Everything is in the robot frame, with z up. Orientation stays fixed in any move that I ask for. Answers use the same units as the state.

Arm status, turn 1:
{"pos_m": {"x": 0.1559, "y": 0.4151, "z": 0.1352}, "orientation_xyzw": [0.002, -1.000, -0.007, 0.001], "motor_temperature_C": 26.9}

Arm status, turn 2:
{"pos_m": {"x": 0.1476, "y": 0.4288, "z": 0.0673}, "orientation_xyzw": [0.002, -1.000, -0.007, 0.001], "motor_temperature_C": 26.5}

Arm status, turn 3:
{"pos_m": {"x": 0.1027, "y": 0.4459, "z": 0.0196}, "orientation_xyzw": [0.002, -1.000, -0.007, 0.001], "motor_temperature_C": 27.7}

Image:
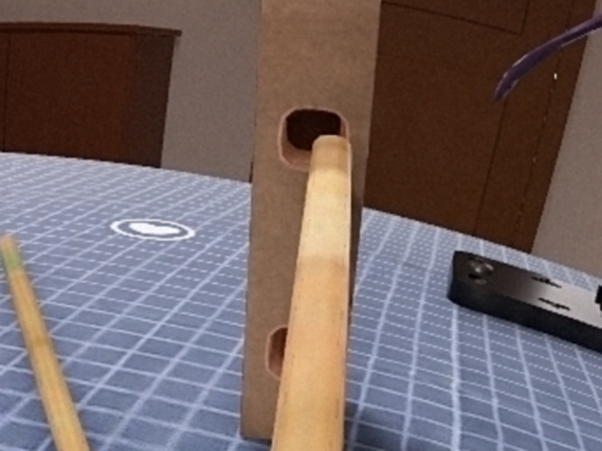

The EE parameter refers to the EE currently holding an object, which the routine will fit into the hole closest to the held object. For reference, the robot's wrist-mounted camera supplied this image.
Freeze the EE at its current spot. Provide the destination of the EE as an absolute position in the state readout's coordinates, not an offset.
{"x": 0.1027, "y": 0.4459, "z": 0.0196}
